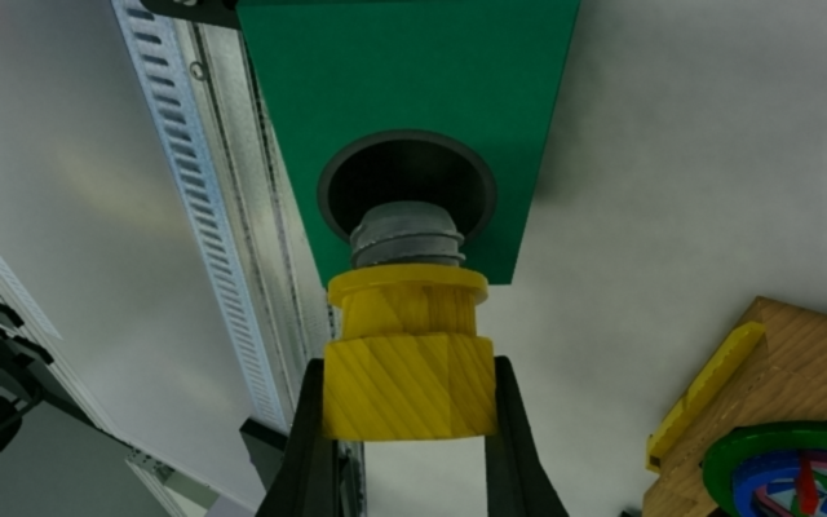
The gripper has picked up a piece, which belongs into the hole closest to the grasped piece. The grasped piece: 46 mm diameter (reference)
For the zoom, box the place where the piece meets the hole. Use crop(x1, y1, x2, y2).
crop(190, 27, 680, 517)
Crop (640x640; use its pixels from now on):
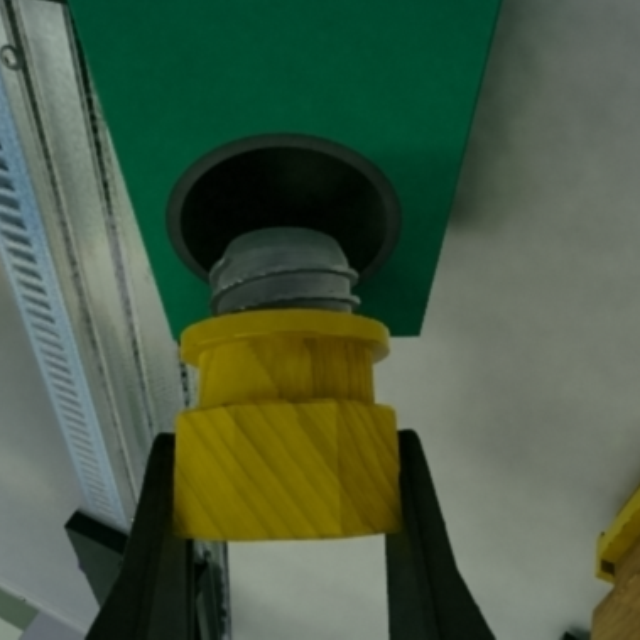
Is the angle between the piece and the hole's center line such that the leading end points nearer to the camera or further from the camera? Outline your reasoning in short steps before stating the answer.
If it were straight, the piece would be seen about 46° from end-on
It's seen about 68° from end-on
Its back end leans 68 - 46 = 22° further from the camera, so its leading end points nearer to the camera
Final answer: Nearer
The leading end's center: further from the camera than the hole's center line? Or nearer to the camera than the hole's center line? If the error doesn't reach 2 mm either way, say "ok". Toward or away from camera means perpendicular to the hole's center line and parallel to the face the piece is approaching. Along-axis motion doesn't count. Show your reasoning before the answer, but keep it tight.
Leading end at (283, 249), hole at (283, 231)
Gap along the axis ≈ 5.9 mm
Pushed straight in, it lands at (283, 231)
Its miss has a component of 0.1 px nearer to the camera
Scale that way ≈ 2.98 px/mm
Offset = 0.1 / 2.98 = 0.0 mm
Final answer: ok
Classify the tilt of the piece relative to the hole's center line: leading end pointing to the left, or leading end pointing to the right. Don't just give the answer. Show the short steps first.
Leading end at (283, 249)
50 mm back along its center line: (287, 470)
If it were straight, that would be at (281, 448)
The difference has a component of 6.8 px to the right
At about 5.1 px/mm, that's 6.8 / 5.1 = 1.3 mm
Its back end leans asin(1.3 / 50) = 1° that way, so its leading end points to the left
Final answer: Left
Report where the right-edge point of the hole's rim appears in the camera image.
(386, 232)
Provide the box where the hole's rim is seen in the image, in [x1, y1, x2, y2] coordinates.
[180, 146, 387, 296]
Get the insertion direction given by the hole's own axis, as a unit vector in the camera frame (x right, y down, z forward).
[0.00, -0.78, 0.63]
